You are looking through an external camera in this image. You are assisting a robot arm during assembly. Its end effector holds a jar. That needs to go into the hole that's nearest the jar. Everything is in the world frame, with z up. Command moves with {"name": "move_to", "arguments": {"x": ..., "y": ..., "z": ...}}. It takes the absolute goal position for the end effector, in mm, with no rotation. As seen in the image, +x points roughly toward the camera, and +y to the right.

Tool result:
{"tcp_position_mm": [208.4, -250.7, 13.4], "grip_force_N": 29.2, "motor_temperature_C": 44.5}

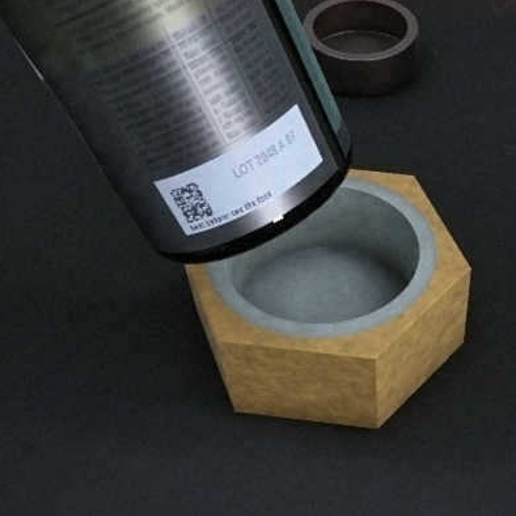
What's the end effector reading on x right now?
208.4
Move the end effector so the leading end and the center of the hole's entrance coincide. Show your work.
Now at [208.4, -250.7, 13.4]
Move by [-30.8, 13.7, -45.3]
x: 208.4 - 30.8 = 177.6
y: -250.7 + 13.7 = -237.0
z: 13.4 - 45.3 = -31.9
Answer: {"name": "move_to", "arguments": {"x": 177.6, "y": -237.0, "z": -31.9}}
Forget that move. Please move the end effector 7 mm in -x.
{"name": "move_to", "arguments": {"x": 201.4, "y": -250.7, "z": 13.4}}
